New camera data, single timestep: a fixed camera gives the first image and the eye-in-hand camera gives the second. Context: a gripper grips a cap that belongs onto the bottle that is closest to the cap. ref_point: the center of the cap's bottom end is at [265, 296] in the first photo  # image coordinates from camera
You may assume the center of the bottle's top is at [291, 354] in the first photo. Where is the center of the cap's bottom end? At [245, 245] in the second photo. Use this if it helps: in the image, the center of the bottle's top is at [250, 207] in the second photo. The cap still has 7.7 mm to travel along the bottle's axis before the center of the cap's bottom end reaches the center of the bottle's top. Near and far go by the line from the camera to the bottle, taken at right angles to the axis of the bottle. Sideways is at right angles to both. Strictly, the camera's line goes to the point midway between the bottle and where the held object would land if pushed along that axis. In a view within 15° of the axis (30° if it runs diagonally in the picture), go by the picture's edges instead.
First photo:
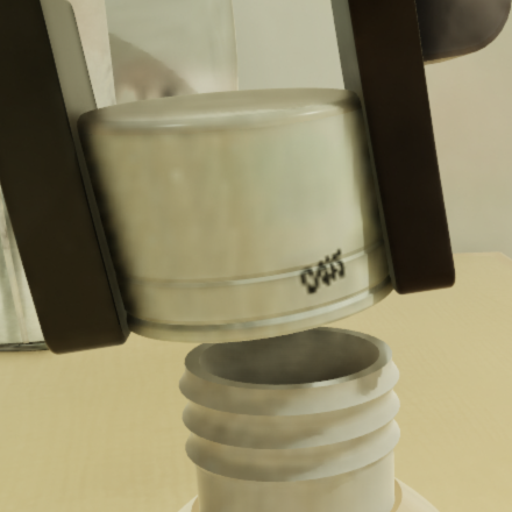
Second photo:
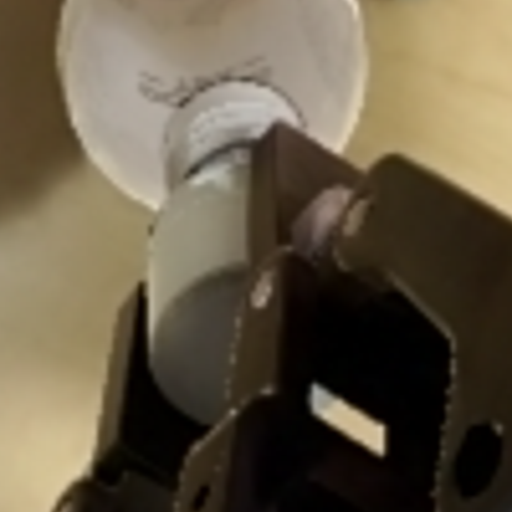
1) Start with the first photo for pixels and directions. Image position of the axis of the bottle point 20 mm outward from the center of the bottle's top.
[282, 197]
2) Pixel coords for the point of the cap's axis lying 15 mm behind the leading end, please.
[240, 175]
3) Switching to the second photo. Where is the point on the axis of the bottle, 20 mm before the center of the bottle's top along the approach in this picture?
[267, 278]
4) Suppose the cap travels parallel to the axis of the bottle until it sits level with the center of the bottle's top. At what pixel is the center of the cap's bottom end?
[239, 219]
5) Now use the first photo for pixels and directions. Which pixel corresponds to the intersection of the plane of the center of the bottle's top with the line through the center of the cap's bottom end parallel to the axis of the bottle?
[269, 355]
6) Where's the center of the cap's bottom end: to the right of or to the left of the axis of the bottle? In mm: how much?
2.7 mm left
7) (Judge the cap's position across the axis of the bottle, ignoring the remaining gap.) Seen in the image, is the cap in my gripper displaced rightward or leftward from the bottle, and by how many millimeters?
Leftward, 2.7 mm
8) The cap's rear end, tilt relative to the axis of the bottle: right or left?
left
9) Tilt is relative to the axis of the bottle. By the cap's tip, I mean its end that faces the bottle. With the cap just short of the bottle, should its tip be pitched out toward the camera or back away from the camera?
Out toward the camera
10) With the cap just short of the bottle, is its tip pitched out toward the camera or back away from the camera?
Back away from the camera
